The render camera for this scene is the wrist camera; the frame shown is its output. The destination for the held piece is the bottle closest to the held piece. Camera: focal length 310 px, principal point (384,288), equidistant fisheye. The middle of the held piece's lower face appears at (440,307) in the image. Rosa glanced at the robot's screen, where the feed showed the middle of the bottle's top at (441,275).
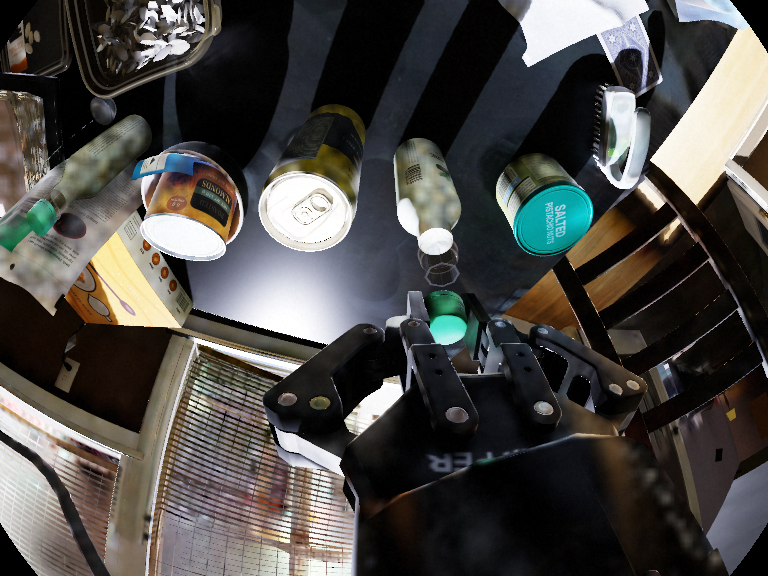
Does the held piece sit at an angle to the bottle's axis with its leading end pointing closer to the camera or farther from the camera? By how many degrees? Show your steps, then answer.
If it were straight, the held piece would be seen about 53° from end-on
It's seen about 44° from end-on
Its tail end leans 53 - 44 = 9° closer to the camera, so its leading end points farther from the camera
Answer: Farther, 9 deg
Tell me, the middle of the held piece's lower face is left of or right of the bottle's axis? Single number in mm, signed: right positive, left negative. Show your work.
Leading end at (440,307), bottle at (441,275)
Gap along the axis ≈ 19.0 mm
Pushed straight on, it lands at (436,282)
Its miss has a component of 6.1 px left
Scale that way ≈ 1.69 px/mm
Offset = 6.1 / 1.69 = 3.6 mm
Answer: -3.6
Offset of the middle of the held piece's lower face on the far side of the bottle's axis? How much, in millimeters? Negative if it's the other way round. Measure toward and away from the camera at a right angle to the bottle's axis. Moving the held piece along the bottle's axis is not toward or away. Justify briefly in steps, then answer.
Leading end at (440,307), bottle at (441,275)
Gap along the axis ≈ 19.0 mm
Pushed straight on, it lands at (436,282)
Its miss has a component of 6.1 px farther from the camera
Scale that way ≈ 1.15 px/mm
Offset = 6.1 / 1.15 = 5.3 mm
Answer: 5.3
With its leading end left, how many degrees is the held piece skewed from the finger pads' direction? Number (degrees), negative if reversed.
0
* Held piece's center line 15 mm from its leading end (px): (444,327)
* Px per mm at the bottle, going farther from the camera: 1.2
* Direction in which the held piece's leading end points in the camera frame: [0.02, -0.64, 0.77]
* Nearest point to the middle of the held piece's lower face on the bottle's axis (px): (446,300)
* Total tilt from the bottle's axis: 8 deg
